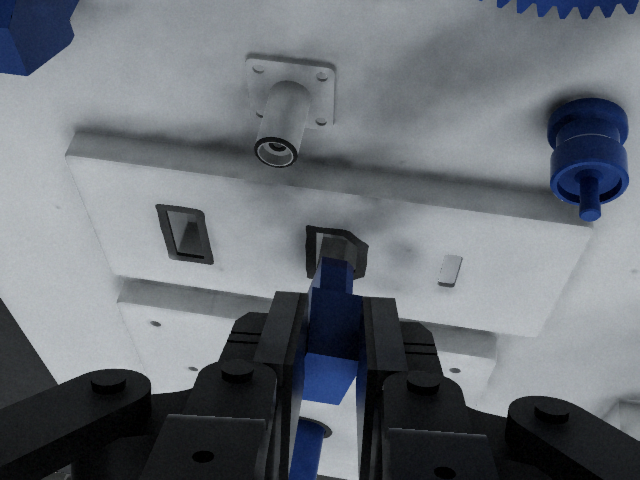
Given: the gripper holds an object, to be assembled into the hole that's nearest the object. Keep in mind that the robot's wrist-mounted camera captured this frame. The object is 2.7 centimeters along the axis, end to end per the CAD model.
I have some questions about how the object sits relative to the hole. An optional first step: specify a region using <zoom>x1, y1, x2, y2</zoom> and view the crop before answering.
<zoom>200, 200, 410, 410</zoom>
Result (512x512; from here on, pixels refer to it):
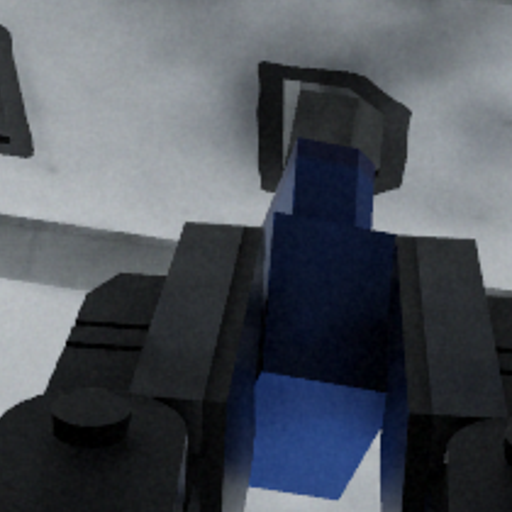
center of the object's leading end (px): (317, 193)
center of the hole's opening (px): (331, 139)
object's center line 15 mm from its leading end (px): (309, 327)
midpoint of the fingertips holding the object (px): (322, 370)
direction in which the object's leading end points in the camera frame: [0.06, -0.79, 0.62]
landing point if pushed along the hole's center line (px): (328, 137)

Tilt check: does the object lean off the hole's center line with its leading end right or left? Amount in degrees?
6° left

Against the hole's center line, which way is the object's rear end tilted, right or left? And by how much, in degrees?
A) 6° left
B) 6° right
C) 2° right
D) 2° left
B

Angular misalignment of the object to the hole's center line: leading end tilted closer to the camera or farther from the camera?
farther

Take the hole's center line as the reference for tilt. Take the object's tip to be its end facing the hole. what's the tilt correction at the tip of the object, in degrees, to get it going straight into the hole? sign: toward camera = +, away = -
+4°

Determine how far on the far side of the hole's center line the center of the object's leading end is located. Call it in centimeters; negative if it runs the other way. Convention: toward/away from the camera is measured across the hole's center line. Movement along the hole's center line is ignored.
-0.03
